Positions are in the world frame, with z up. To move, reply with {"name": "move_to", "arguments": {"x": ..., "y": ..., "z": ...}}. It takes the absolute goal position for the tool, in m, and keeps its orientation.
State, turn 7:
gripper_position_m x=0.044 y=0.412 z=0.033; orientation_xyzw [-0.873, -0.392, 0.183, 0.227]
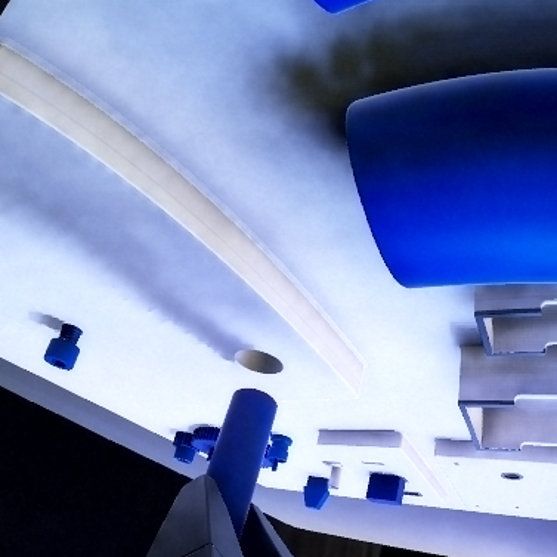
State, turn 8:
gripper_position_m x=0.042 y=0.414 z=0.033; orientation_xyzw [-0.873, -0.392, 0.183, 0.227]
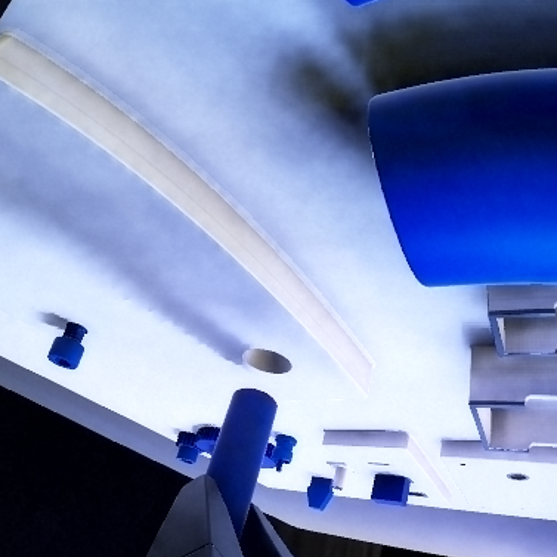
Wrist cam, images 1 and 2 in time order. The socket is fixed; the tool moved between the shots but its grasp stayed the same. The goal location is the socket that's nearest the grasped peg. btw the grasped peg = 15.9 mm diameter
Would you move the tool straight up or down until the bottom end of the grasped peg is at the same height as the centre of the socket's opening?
{"name": "move_to", "arguments": {"x": 0.042, "y": 0.414, "z": 0.020}}
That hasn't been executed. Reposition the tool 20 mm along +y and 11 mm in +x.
{"name": "move_to", "arguments": {"x": 0.053, "y": 0.434, "z": 0.033}}
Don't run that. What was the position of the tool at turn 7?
x=0.044 y=0.412 z=0.033
